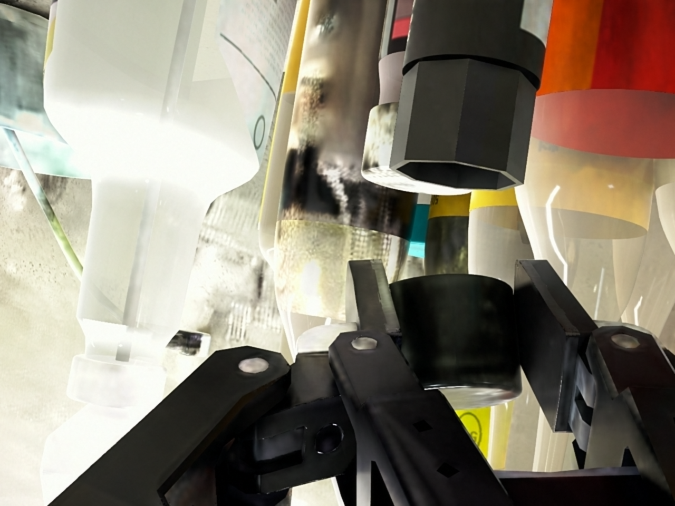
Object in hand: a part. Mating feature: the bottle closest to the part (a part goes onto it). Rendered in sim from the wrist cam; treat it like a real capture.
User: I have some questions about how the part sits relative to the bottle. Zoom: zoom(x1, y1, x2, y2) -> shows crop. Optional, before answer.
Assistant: zoom(280, 60, 670, 450)
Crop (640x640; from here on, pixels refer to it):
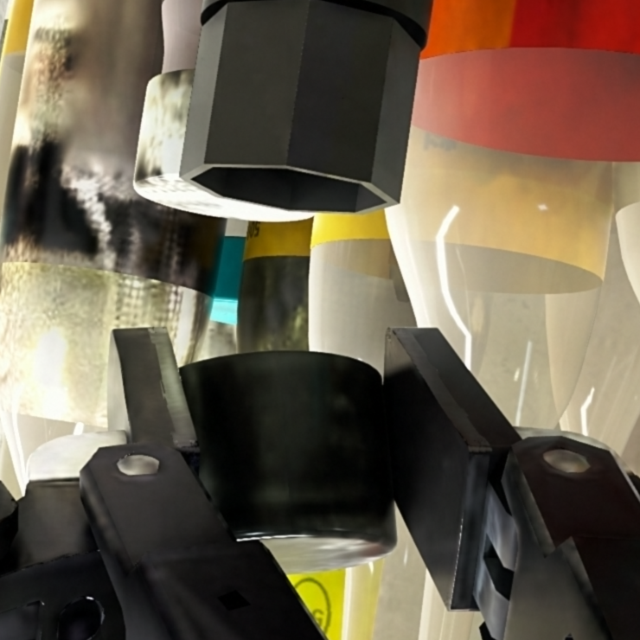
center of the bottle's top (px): [286, 190]
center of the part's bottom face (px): [263, 386]
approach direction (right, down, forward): [0.15, -0.98, 0.08]
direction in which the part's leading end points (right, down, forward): [-0.03, -0.94, 0.34]
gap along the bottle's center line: 25 mm
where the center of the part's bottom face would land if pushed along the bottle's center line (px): [287, 216]
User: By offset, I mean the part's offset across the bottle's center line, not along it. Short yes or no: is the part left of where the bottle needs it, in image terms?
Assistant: No
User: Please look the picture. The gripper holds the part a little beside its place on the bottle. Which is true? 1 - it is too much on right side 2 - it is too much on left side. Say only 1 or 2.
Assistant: 1
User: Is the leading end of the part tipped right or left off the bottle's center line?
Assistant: left
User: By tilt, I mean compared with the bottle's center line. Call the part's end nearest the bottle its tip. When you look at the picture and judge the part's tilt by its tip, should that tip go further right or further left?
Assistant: The tip should go further right.
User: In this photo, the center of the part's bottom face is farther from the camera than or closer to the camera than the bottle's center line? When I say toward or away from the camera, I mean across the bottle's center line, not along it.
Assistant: farther
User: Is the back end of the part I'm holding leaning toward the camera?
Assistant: Yes.
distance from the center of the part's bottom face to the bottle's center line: 18 mm
